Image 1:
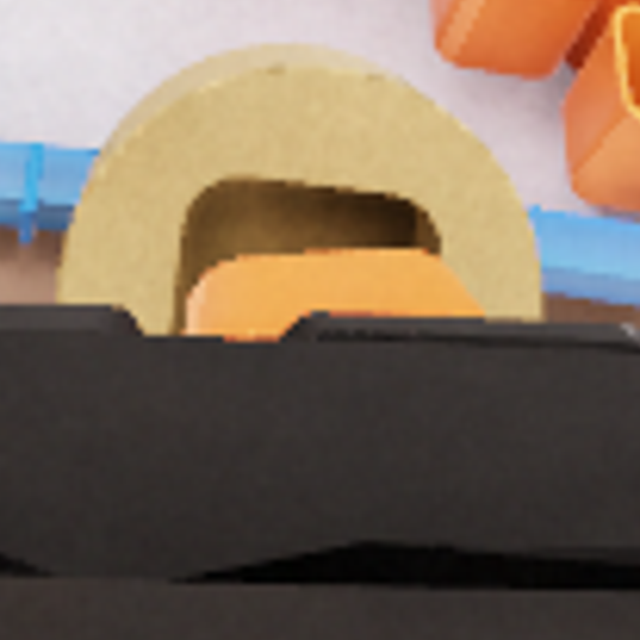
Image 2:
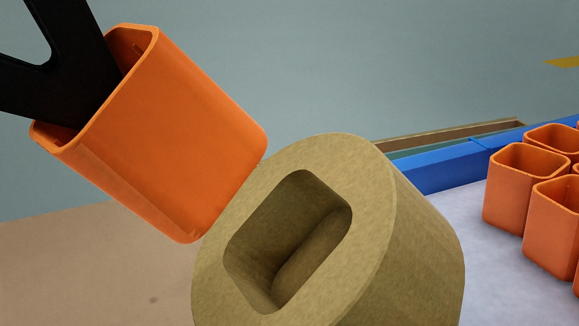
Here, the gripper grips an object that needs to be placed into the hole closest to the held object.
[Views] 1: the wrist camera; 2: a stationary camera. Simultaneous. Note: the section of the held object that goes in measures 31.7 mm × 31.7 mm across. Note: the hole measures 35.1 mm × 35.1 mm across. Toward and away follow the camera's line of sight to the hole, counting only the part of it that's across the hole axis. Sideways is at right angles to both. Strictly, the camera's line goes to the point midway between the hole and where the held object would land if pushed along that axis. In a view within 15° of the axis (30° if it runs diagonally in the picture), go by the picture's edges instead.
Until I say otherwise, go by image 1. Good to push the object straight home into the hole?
No. Roll the object 11° clockwise, as seen from its back end. Then guide it straight in.
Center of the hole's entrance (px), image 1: (302, 312)
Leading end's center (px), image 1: (327, 382)
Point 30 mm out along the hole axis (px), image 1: (324, 382)
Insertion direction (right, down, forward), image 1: [0.03, -0.36, 0.93]
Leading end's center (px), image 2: (206, 178)
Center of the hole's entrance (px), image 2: (283, 237)
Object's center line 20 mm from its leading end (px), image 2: (143, 127)
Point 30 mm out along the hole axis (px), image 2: (203, 174)
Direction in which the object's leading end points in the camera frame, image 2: [0.61, 0.57, 0.55]
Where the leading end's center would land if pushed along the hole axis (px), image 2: (283, 238)
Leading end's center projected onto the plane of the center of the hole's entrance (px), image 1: (306, 314)

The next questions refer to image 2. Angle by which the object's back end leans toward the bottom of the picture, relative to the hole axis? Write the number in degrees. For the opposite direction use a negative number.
-1

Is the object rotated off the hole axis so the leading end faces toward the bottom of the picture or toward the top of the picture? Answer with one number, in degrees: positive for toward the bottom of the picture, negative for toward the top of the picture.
1
